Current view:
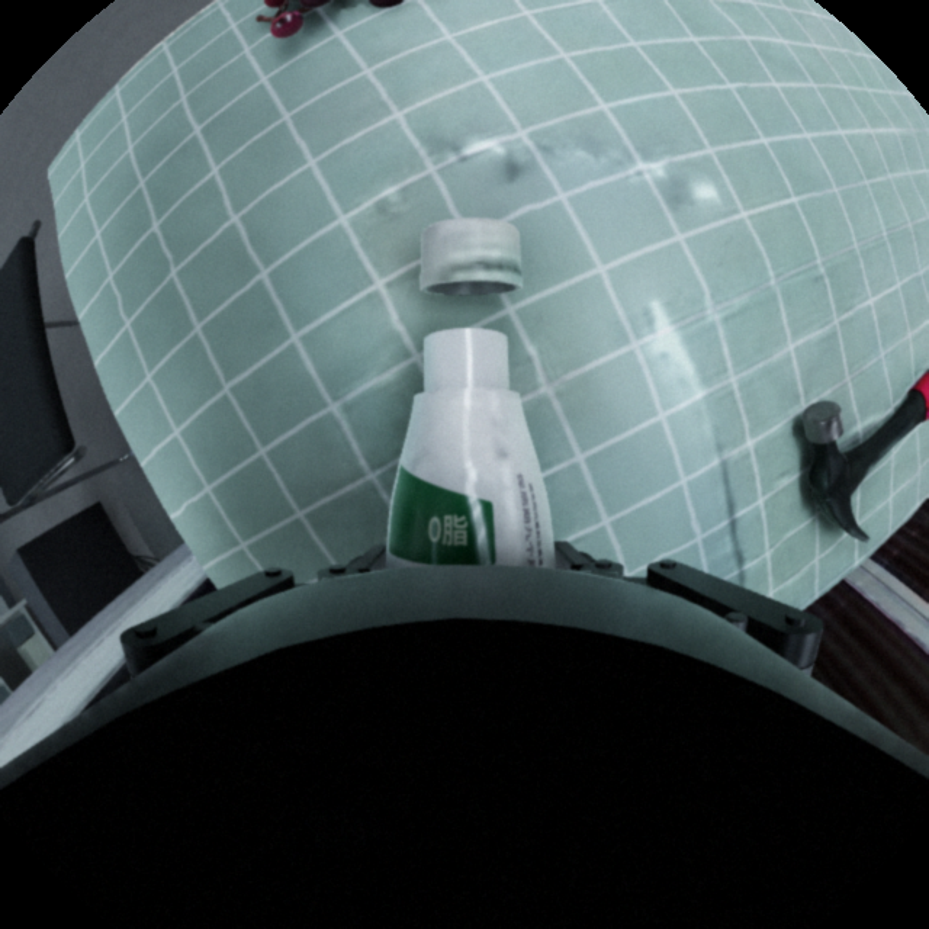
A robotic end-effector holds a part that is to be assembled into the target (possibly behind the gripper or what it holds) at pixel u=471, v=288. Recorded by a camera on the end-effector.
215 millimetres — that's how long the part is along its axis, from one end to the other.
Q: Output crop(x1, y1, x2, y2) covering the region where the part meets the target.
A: crop(200, 180, 690, 670)
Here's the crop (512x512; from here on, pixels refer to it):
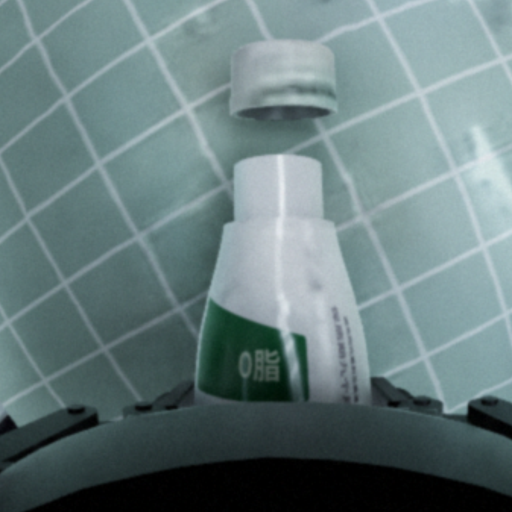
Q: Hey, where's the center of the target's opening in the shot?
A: x=283, y=113
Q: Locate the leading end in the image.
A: x=277, y=166
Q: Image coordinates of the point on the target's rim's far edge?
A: x=283, y=119
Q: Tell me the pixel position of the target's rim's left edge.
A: x=236, y=115
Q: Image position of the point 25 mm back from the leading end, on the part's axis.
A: x=279, y=238
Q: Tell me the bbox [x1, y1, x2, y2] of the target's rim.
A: [236, 105, 331, 119]
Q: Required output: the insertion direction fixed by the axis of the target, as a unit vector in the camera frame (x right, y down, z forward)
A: [-0.02, -0.96, -0.28]
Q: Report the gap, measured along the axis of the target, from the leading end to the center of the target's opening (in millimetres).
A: 19.5 mm
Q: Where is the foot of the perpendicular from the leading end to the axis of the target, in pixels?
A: x=284, y=166
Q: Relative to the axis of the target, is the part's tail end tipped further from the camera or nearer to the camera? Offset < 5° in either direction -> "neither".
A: Nearer
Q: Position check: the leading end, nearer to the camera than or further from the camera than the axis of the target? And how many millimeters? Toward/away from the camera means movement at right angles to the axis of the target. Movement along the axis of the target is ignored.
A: Hard to tell from this view: probably between 8.0 mm nearer and 7.0 mm further. I'd look again from closer, or from another side.
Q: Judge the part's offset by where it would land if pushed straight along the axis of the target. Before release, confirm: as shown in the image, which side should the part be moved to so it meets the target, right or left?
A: Right
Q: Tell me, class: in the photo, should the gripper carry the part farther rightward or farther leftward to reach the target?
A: It should carry it farther rightward.
